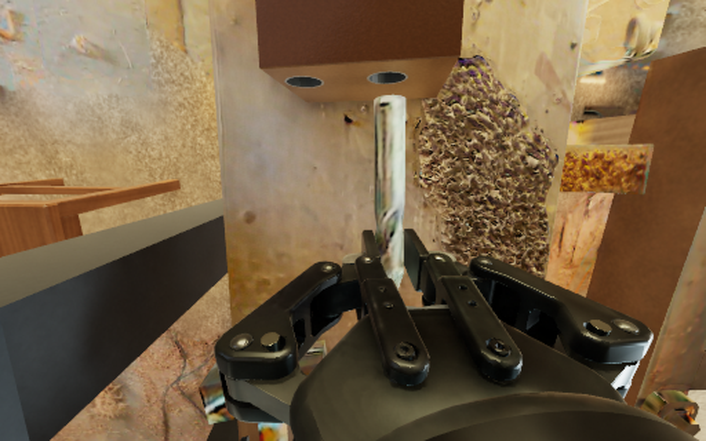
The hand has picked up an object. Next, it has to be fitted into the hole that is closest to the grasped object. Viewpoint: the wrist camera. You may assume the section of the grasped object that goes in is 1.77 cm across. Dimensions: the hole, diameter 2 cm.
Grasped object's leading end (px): [389, 100]
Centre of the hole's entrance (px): [387, 78]
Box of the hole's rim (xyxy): [369, 72, 405, 83]
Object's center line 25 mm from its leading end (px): [389, 145]
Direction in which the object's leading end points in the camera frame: [-0.01, -0.99, -0.12]
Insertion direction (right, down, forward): [0.00, -0.98, -0.19]
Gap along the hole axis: 11 mm
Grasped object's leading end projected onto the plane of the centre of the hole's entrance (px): [390, 78]
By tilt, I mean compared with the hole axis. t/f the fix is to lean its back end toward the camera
false
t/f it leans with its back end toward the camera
true
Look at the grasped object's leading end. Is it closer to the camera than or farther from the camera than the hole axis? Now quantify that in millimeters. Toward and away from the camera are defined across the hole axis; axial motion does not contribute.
Can't tell exactly from this view: probably between 5 mm closer and 6 mm farther. A closer look or another angle would help.
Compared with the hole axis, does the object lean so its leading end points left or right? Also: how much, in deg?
1 degree left
